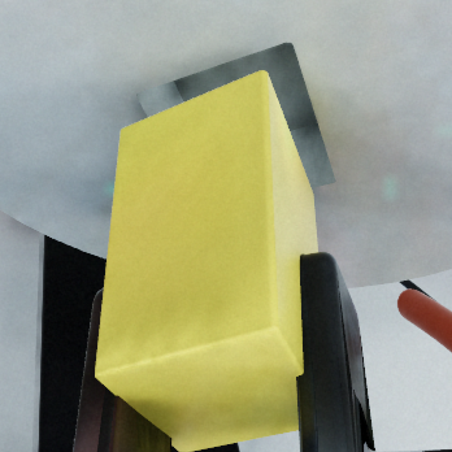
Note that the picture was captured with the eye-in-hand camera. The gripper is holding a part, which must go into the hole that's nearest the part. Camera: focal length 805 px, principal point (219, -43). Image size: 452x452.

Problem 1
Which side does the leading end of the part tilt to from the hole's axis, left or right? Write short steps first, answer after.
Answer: Leading end at (221, 162)
30 mm back along its center line: (223, 343)
If it were straight, that would be at (200, 342)
The difference has a component of 22.7 px right
At about 6.84 px/mm, that's 22.7 / 6.84 = 3.3 mm
Its back end leans asin(3.3 / 30) = 6° that way, so its leading end points left
Final answer: Left
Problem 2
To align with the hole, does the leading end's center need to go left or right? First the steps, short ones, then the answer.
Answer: Leading end at (221, 162), hole at (239, 139)
Gap along the axis ≈ 4.6 mm
Pushed straight in, it lands at (224, 139)
Its miss has a component of 15.5 px left
Scale that way ≈ 5.67 px/mm
Offset = 15.5 / 5.67 = 2.7 mm
Final answer: Right
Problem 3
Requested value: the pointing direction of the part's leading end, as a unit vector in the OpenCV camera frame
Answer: [-0.01, -0.71, 0.71]
